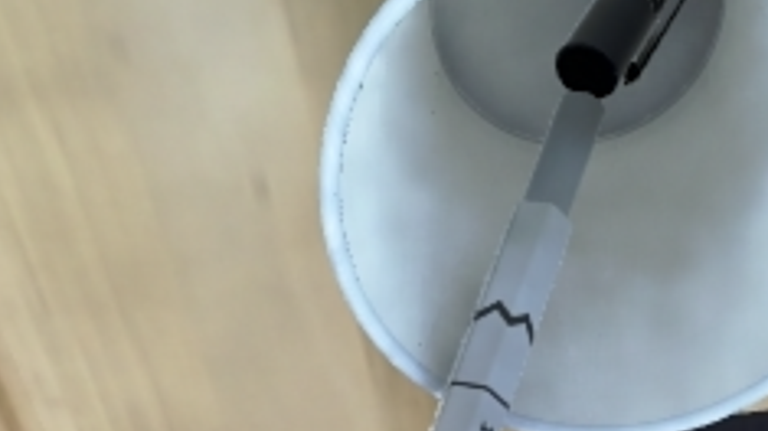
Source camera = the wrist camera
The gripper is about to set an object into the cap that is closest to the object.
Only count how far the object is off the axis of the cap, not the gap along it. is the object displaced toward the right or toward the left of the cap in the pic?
toward the right

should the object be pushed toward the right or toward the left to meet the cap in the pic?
toward the left

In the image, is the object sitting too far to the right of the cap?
Yes

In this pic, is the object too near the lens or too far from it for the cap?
Too far

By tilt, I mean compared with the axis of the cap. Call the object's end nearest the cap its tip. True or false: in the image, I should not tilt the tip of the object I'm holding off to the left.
True

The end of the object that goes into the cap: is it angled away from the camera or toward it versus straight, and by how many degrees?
Toward the camera, 2°

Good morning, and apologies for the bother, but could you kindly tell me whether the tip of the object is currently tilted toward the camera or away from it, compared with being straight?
Toward
